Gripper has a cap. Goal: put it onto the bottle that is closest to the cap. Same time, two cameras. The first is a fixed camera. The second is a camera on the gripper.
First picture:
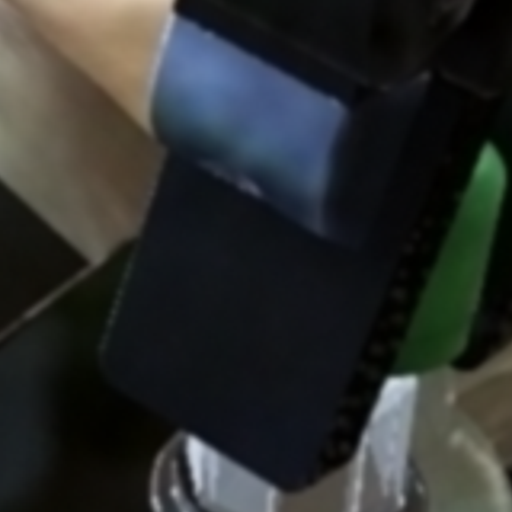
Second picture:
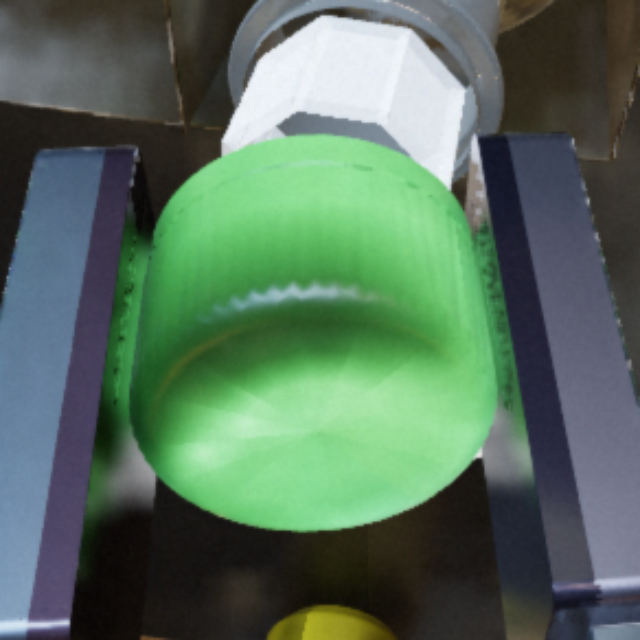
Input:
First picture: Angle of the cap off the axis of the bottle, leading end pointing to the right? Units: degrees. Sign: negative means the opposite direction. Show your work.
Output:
Leading end at (323, 311)
10 mm back along its center line: (346, 207)
If it were straight, that would be at (334, 216)
The difference has a component of 11.1 px to the right
At about 11.7 px/mm, that's 11.1 / 11.7 = 0.9 mm
Its rear end leans asin(0.9 / 10) = 5° that way, so its leading end points to the left
So: -5

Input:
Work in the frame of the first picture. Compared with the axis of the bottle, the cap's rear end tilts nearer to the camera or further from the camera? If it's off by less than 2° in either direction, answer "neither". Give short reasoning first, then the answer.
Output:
Leading end at (323, 311)
10 mm back along its center line: (346, 207)
If it were straight, that would be at (334, 216)
The difference has a component of 12.7 px further from the camera
At about 6.44 px/mm, that's 12.7 / 6.44 = 2.0 mm
Its rear end leans asin(2.0 / 10) = 12° that way, so its leading end points nearer to the camera
So: Further

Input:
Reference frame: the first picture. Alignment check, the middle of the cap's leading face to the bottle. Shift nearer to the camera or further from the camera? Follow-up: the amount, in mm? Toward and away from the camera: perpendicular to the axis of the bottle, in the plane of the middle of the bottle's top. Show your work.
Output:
The first picture: leading end at (323, 311), bottle at (304, 361)
The second picture: leading end at (314, 261), bottle at (333, 196)
Let g be the gap along the axis, d the offset away from the first picture's camera, and s the offset to the right in the first picture
s ≈ 1.3 mm
In the first picture it looks 4.6 mm out along the axis: 0.8 g + 0.6 d = 4.6
In the second picture it looks 5.4 mm out along the axis: 0.65 g - 0.5 d + 0.57 s = 5.4
Solving: g = 6.4 mm, d = -0.9 mm
So: 0.9 mm further

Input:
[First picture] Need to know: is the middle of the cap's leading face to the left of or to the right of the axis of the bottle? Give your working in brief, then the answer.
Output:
Leading end at (323, 311), bottle at (304, 361)
Gap along the axis ≈ 6.5 mm
Pushed straight on, it lands at (317, 369)
Its miss has a component of 14.1 px to the right
Scale that way ≈ 11.06 px/mm
Offset = 14.1 / 11.06 = 1.3 mm
So: Right
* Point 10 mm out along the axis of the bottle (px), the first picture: (313, 270)
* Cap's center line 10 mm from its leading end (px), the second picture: (315, 354)
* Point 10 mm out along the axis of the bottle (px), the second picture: (307, 278)
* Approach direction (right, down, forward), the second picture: [0.13, -0.58, 0.81]
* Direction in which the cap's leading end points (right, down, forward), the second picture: [-0.09, -0.58, 0.81]
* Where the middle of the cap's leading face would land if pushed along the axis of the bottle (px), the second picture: (330, 210)
